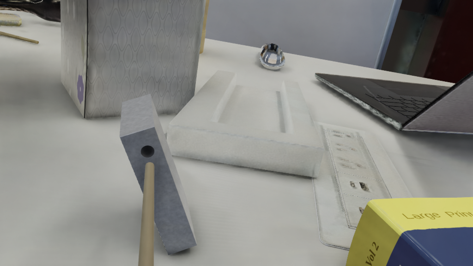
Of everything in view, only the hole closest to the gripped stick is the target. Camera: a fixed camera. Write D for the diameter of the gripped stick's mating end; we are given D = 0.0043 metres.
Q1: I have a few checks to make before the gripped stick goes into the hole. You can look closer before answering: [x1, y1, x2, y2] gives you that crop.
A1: [100, 120, 200, 220]
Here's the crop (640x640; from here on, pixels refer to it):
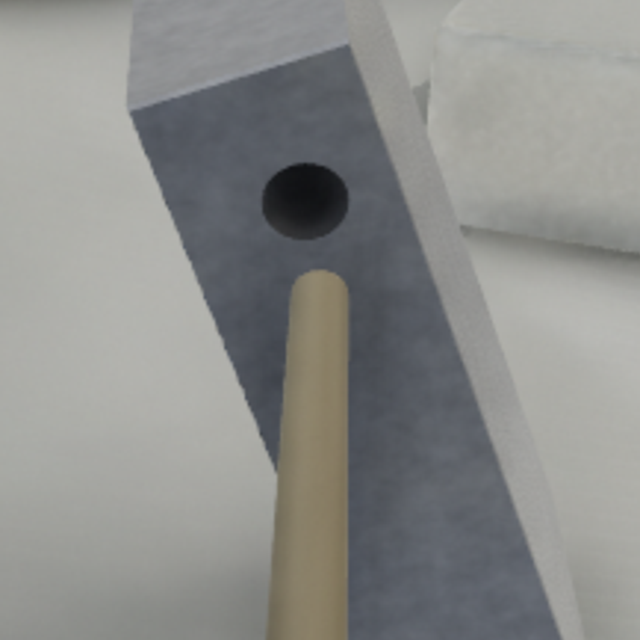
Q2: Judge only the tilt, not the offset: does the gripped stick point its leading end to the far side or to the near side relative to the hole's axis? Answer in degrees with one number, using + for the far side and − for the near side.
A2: -7
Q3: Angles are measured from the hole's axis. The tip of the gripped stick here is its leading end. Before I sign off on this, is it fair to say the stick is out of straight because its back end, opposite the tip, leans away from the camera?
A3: Yes
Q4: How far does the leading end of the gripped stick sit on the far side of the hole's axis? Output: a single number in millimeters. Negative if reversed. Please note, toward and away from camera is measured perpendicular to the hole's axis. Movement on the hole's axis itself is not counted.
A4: 1.6
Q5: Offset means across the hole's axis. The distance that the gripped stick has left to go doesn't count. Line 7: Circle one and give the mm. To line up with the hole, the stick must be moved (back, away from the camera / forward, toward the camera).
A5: Forward, toward the camera, 1.6 mm
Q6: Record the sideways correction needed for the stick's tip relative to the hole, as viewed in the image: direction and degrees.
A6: Left, 4°
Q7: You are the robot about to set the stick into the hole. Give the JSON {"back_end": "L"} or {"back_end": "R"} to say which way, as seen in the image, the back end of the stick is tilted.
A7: {"back_end": "L"}
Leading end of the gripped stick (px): [319, 291]
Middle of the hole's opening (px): [305, 201]
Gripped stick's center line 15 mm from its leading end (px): [314, 433]
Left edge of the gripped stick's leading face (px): [290, 293]
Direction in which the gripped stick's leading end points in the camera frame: [-0.17, -0.51, 0.85]
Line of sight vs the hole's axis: 26°
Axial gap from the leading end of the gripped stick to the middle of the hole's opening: 10.4 mm
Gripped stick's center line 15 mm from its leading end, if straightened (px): [329, 408]
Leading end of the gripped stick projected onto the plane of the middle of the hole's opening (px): [314, 221]
